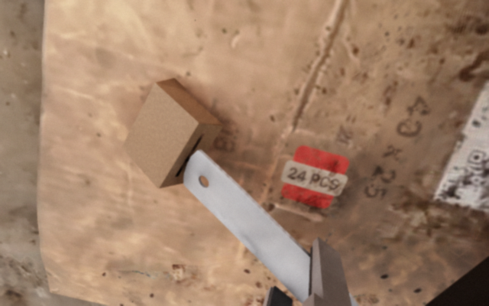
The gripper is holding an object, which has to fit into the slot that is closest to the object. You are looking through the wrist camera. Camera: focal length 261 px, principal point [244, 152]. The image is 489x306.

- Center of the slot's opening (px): [189, 155]
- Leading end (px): [188, 163]
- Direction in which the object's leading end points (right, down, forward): [-0.72, -0.65, 0.24]
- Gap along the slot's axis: 3 mm
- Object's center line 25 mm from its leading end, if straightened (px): [215, 191]
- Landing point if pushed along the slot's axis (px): [184, 160]
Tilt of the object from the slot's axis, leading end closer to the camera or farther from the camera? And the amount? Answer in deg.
5 degrees closer
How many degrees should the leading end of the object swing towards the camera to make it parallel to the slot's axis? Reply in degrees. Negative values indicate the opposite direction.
-5
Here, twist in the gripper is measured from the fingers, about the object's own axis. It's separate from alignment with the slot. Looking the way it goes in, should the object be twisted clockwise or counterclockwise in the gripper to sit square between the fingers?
It should be twisted clockwise in the gripper.
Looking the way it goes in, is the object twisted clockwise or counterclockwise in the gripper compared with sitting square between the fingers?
It's twisted counterclockwise in the gripper.
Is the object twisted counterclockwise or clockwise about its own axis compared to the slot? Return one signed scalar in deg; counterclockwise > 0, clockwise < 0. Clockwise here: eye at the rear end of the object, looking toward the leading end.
20
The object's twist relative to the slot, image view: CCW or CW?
CCW
